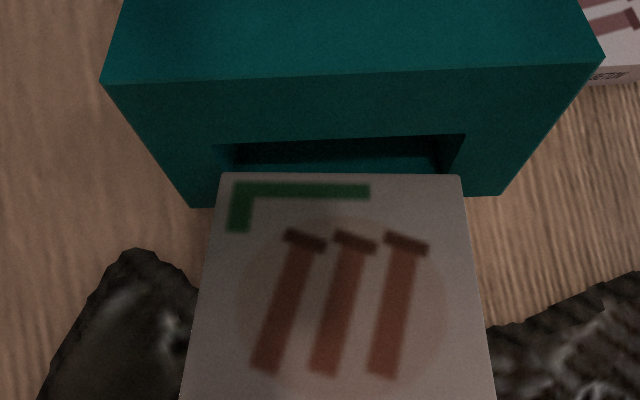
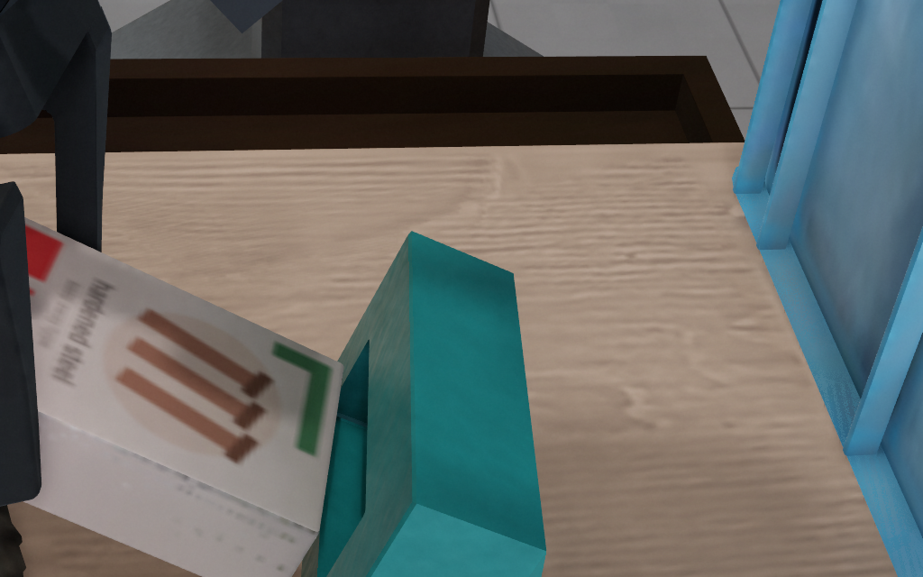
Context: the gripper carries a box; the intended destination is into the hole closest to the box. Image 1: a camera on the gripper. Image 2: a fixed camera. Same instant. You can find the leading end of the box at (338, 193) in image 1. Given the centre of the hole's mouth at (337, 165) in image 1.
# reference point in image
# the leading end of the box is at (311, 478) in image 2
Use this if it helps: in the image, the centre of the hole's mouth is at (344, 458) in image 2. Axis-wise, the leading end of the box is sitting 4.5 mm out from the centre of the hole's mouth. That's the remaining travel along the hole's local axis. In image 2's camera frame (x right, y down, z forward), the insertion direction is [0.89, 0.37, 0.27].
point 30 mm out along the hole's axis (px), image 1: (343, 263)
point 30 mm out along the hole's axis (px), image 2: (227, 414)
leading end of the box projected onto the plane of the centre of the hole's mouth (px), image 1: (337, 181)
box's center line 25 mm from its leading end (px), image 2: (216, 438)
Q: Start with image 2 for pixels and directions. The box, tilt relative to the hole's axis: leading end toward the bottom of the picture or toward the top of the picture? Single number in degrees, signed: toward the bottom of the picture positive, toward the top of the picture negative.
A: +3
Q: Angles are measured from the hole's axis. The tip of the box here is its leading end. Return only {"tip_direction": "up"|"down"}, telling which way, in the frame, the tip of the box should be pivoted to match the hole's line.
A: {"tip_direction": "up"}
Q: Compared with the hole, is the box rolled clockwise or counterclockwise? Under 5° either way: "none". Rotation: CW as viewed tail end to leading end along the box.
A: none
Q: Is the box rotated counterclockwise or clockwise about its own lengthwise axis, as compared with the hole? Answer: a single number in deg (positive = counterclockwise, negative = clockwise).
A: 0
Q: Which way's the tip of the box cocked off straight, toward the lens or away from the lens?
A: Toward
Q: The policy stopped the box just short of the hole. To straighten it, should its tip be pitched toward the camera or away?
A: Its tip should be pitched away from the camera.
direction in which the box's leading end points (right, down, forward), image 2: [0.88, 0.41, 0.22]
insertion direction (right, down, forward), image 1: [-0.03, -0.88, 0.47]
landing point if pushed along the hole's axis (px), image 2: (328, 485)
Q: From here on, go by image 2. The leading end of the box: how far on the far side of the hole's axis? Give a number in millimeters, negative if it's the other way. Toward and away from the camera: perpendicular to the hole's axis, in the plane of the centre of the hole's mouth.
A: +5.3
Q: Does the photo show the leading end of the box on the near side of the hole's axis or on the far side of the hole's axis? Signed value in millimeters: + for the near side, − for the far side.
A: -5.3
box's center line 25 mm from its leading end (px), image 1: (337, 272)
